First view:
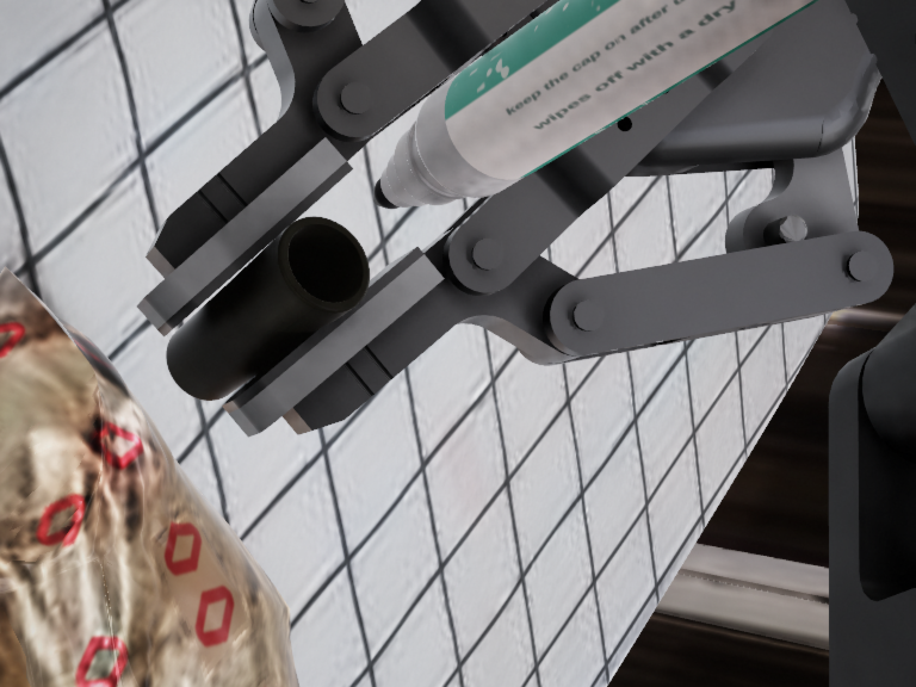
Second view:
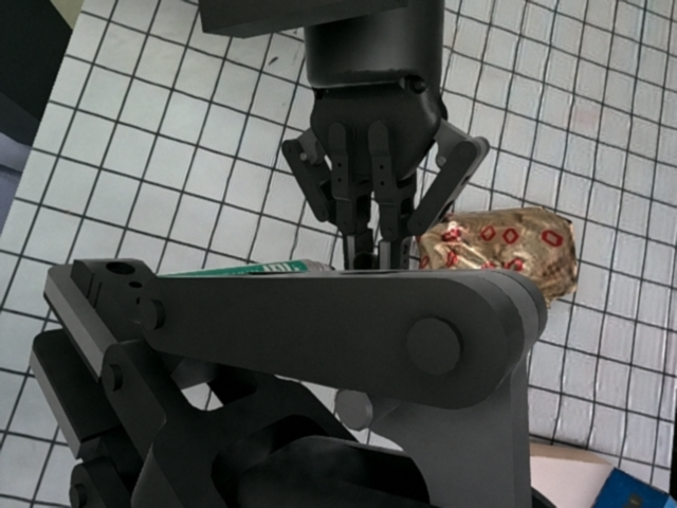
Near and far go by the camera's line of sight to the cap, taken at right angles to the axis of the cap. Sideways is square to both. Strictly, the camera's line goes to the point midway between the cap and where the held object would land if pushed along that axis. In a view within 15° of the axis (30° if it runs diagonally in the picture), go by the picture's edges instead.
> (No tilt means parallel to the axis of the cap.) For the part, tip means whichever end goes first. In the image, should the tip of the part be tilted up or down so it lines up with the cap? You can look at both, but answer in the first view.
down
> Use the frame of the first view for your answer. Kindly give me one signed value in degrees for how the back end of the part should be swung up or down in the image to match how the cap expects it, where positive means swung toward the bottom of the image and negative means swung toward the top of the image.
-3°
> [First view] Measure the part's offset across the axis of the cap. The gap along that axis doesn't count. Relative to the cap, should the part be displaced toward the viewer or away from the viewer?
Away from the viewer
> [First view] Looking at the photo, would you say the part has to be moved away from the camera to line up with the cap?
Yes
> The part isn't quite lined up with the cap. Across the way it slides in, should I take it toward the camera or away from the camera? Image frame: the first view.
away
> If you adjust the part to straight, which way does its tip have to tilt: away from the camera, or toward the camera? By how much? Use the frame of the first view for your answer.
Toward the camera, 10 degrees
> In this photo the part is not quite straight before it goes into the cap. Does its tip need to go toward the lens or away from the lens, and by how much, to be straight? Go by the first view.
Toward the lens, 10°
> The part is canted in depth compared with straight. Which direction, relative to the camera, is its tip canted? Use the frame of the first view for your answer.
Away from the camera
